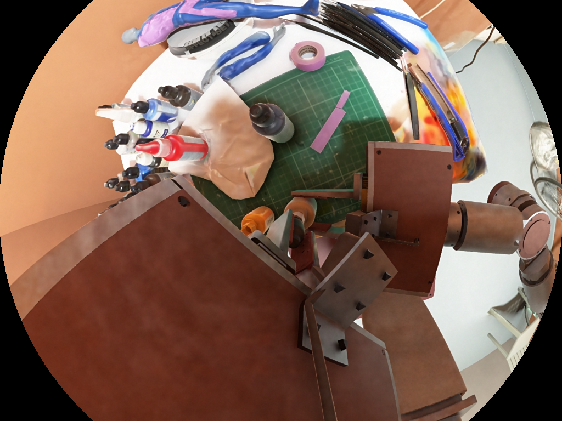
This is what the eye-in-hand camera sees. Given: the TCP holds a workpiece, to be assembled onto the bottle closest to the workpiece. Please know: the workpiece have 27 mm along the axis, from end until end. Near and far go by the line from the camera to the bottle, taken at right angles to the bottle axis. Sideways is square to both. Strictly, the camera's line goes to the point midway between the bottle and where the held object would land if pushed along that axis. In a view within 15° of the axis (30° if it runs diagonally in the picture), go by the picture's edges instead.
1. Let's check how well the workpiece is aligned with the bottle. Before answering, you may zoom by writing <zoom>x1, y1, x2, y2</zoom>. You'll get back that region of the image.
<zoom>250, 170, 350, 270</zoom>
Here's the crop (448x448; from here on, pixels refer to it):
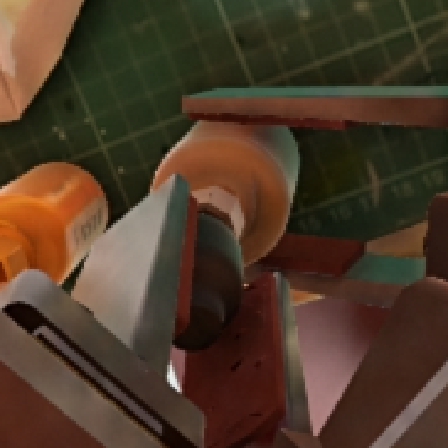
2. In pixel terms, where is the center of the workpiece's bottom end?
(191, 257)
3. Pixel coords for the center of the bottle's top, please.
(202, 235)
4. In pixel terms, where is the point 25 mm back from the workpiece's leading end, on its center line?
(192, 322)
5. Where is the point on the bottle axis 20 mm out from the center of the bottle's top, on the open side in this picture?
(187, 265)
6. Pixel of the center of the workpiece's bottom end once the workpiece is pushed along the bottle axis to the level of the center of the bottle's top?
(203, 234)
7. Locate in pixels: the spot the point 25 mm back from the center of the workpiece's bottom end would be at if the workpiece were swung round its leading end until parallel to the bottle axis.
(167, 303)
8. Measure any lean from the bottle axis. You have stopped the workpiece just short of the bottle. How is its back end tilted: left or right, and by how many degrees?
Right, 12°
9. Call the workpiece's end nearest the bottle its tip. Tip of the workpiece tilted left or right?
Left
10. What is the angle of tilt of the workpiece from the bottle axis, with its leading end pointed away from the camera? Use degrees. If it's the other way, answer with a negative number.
-3
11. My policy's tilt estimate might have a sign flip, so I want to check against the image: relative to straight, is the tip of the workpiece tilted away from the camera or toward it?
The tip is tilted toward the camera.
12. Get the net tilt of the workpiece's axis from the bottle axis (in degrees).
12°
